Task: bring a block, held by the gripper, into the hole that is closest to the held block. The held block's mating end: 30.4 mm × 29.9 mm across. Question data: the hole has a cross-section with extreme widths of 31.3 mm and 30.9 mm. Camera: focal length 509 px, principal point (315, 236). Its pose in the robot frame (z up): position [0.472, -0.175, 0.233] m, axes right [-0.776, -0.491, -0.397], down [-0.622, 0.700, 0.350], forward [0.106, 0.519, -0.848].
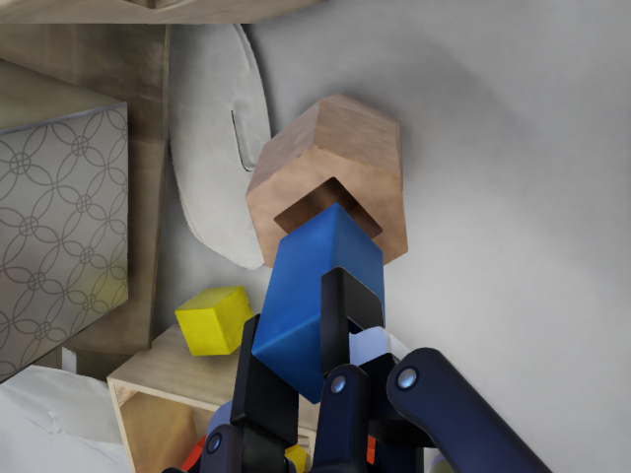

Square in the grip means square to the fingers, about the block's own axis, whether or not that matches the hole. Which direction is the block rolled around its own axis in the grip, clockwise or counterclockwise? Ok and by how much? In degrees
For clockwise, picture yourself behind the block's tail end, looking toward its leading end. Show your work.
Across its leading end, its midline runs from (303, 263) to (361, 227)
Square in the fingers, that would run from (303, 263) to (361, 227)
So it's rolled about 0°
So: 0 deg
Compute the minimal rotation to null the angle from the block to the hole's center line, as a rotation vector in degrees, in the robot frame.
[1, 0, 0]
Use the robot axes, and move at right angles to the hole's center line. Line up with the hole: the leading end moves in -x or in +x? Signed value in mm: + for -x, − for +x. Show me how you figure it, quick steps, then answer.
Move right ≈ -1.9 mm, along [-0.83, -0.45, -0.34]
Move away from the camera ≈ -8.9 mm, along [-0.41, 0.90, -0.17]
x: -1.9 × -0.83 + -8.9 × -0.41 = 5.2 mm
So: -5.2
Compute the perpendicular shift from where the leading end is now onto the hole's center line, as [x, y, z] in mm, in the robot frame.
[5.3, -7.1, 2.2]
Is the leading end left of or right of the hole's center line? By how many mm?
Right, 1.9 mm
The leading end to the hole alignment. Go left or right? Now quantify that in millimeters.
Left, 1.9 mm
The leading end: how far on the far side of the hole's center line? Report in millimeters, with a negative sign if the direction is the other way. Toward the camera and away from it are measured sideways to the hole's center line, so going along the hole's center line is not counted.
+8.9
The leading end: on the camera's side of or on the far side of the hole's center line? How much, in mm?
Far side, 8.9 mm
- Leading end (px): (331, 246)
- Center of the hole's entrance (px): (328, 225)
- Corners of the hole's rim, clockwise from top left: (272, 219), (333, 174), (384, 231), (324, 269)
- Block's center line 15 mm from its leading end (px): (329, 269)
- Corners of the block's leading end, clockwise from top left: (278, 239), (337, 200), (384, 252), (326, 286)
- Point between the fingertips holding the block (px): (313, 309)
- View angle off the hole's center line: 33 deg
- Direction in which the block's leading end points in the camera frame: [0.08, -0.57, 0.82]
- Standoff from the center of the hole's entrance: 1.2 mm
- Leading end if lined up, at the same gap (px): (328, 226)
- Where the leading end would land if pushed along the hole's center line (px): (331, 244)
